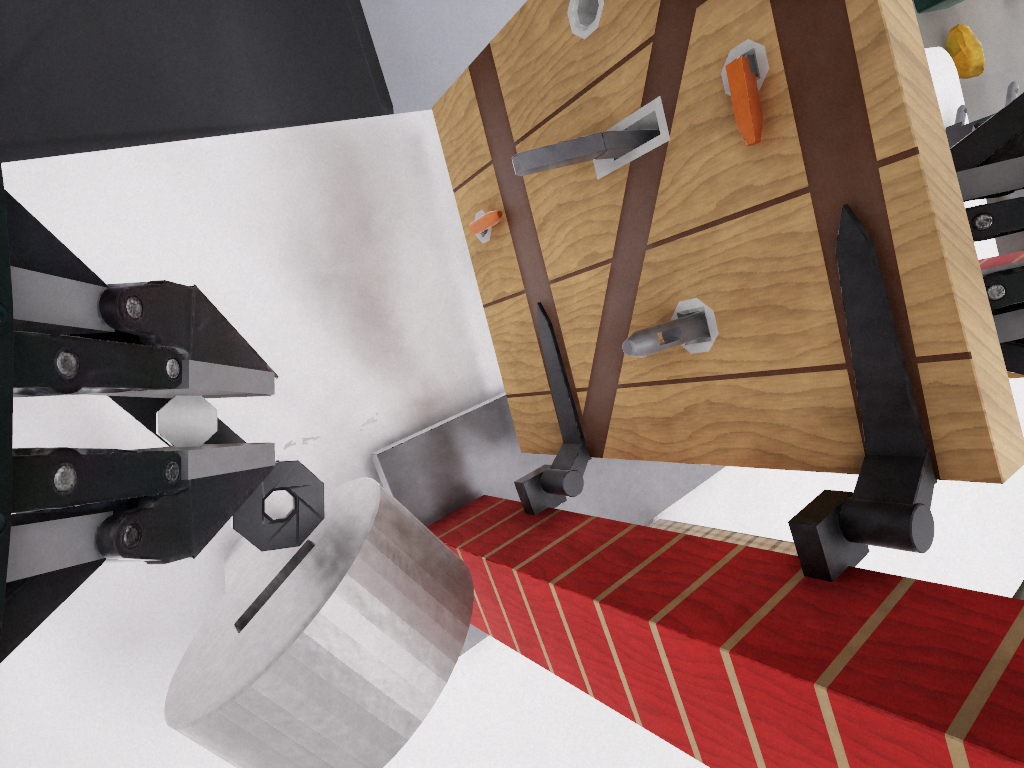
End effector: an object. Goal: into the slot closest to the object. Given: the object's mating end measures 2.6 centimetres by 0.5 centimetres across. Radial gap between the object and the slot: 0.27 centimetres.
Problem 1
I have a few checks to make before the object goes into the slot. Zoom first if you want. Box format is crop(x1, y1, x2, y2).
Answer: crop(20, 310, 430, 720)
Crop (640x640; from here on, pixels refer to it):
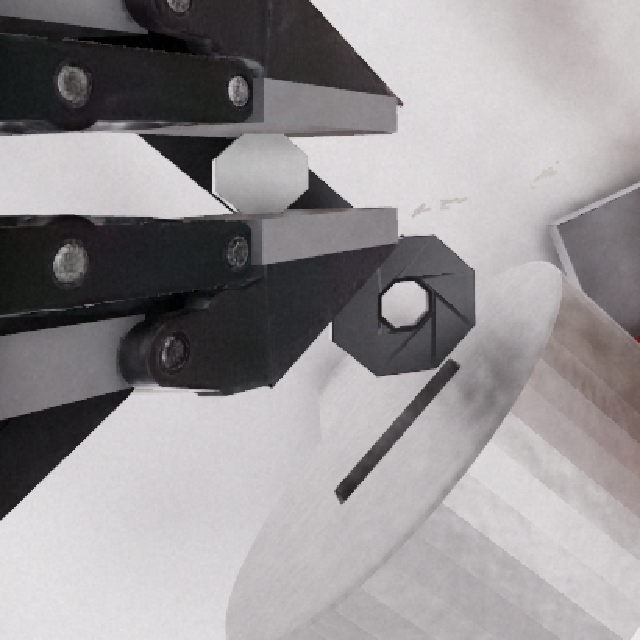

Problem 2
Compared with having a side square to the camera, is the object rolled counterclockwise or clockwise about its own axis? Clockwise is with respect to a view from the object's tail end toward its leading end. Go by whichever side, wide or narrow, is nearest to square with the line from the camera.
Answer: counterclockwise
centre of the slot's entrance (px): (398, 427)
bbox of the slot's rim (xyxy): [333, 357, 462, 506]
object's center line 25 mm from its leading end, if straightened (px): (355, 263)

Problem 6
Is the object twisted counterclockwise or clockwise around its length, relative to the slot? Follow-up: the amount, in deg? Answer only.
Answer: 0.1° clockwise
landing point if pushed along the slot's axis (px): (466, 356)

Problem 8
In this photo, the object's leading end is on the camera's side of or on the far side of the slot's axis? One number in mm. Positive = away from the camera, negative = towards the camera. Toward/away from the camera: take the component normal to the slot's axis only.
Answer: -3.3
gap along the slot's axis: 3.6 mm
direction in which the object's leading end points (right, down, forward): [0.62, 0.71, 0.33]
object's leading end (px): (453, 345)
